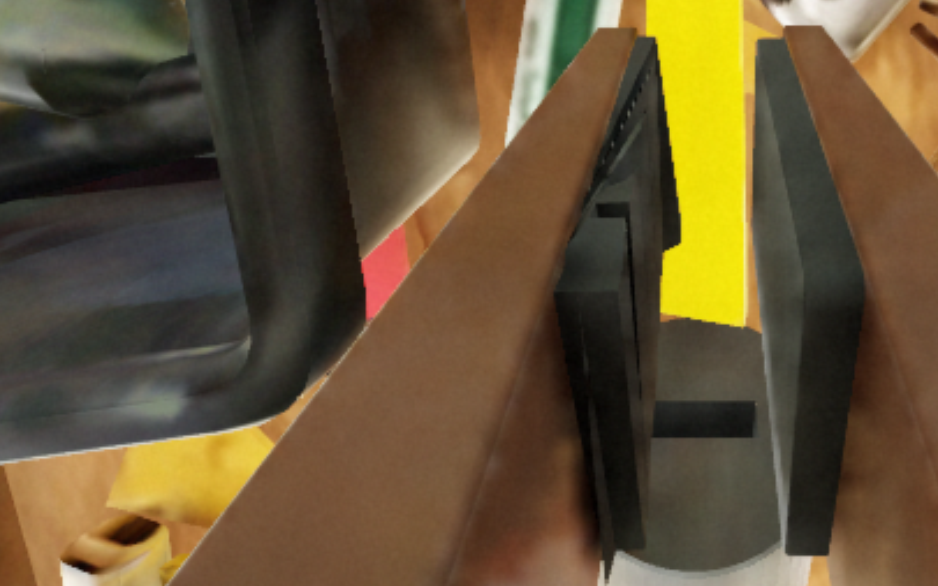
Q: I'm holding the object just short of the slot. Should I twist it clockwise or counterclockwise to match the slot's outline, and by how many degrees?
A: Counterclockwise, 11.7 degrees.
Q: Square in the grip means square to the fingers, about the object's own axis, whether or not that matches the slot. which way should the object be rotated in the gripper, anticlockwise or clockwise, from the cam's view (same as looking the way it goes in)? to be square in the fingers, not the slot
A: anticlockwise
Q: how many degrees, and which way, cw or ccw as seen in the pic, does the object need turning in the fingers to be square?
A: 11.2° ccw
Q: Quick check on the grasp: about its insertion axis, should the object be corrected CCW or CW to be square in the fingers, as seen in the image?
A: CCW
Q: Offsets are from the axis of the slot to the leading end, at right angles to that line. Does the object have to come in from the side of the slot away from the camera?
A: Yes
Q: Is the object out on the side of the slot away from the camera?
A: Yes
